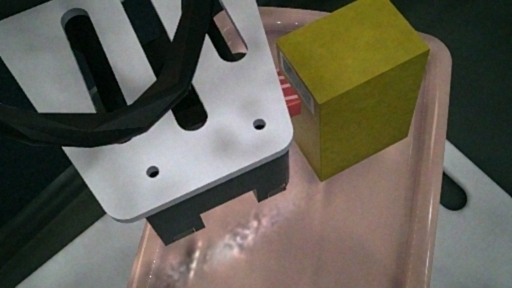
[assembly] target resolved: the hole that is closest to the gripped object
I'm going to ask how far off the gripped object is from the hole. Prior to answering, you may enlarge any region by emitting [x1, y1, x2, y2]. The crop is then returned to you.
[230, 30, 350, 150]
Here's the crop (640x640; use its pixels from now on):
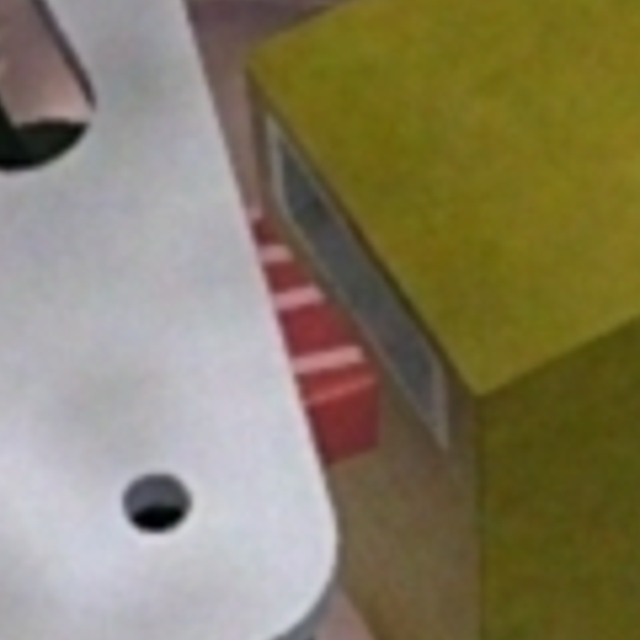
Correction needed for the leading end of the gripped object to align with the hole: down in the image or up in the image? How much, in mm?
Up, 1.5 mm
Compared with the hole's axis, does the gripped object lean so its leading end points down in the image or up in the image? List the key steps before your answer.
Leading end at (316, 320)
10 mm back along its center line: (209, 359)
If it were straight, that would be at (211, 372)
The difference has a component of 11.9 px up in the image
At about 12.01 px/mm, that's 11.9 / 12.01 = 1.0 mm
Its tail end leans asin(1.0 / 10) = 6° that way, so its leading end points down in the image
Answer: Down
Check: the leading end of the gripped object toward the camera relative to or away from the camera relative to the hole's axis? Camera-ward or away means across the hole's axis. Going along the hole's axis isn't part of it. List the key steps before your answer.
Leading end at (316, 320), hole at (355, 280)
Gap along the axis ≈ 5.6 mm
Pushed straight in, it lands at (375, 290)
Its miss has a component of 12.6 px toward the camera
Scale that way ≈ 2.87 px/mm
Offset = 12.6 / 2.87 = 4.4 mm
Answer: Toward
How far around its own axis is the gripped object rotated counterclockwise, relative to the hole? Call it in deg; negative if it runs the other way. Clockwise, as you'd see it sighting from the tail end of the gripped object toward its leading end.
+9
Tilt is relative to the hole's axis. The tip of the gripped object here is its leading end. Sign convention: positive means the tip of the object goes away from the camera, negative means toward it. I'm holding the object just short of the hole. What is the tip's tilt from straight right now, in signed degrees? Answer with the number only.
6
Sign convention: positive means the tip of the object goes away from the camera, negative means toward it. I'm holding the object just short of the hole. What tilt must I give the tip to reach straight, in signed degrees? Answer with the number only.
-6
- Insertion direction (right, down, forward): [0.88, -0.45, 0.13]
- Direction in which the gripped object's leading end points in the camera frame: [0.90, -0.35, 0.24]
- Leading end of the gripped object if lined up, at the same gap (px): (298, 308)
